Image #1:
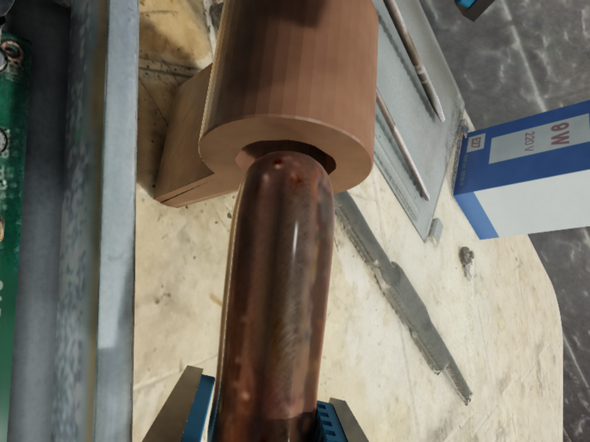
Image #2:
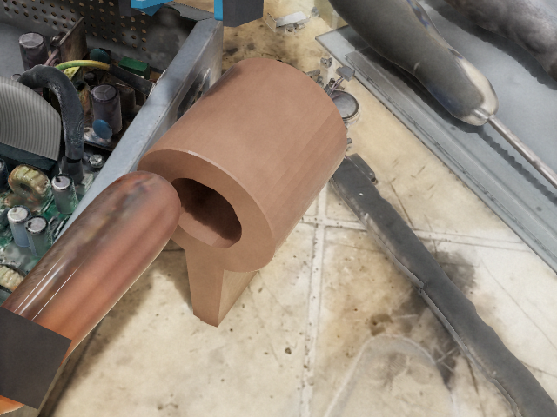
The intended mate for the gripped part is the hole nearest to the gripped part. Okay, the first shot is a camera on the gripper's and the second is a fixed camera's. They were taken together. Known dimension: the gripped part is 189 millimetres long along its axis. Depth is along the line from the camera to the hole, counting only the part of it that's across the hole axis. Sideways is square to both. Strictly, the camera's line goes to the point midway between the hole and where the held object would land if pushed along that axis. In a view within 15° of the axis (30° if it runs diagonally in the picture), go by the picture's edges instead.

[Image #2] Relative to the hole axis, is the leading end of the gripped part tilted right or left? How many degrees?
0.7° left
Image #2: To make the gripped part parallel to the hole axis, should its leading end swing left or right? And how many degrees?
0.7° right
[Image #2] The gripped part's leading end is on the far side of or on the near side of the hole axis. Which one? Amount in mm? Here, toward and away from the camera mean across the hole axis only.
6 mm to the near side
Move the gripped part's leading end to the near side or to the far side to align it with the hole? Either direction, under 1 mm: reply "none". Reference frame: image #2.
far side
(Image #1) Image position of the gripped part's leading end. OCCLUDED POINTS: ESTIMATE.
(289, 158)
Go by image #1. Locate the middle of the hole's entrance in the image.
(285, 163)
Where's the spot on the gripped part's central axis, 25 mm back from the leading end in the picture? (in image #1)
(279, 252)
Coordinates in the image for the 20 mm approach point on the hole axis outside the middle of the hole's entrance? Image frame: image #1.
(278, 228)
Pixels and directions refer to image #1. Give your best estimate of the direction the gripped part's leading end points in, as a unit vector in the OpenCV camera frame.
[0.09, -0.94, 0.32]
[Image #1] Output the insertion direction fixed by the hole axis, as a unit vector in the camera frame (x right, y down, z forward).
[0.09, -0.94, 0.34]
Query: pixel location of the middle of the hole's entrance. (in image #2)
(202, 214)
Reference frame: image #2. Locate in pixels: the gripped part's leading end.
(162, 187)
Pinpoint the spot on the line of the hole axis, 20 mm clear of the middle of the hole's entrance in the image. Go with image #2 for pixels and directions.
(165, 259)
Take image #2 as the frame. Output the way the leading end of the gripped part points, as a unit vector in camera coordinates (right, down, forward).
[0.48, -0.66, 0.58]
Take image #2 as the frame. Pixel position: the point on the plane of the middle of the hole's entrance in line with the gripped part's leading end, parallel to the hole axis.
(174, 175)
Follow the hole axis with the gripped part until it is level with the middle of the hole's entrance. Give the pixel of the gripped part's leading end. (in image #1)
(291, 137)
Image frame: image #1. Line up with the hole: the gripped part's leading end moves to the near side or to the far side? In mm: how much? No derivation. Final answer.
15 mm to the far side
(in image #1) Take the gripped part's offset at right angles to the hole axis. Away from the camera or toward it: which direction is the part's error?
Toward the camera.
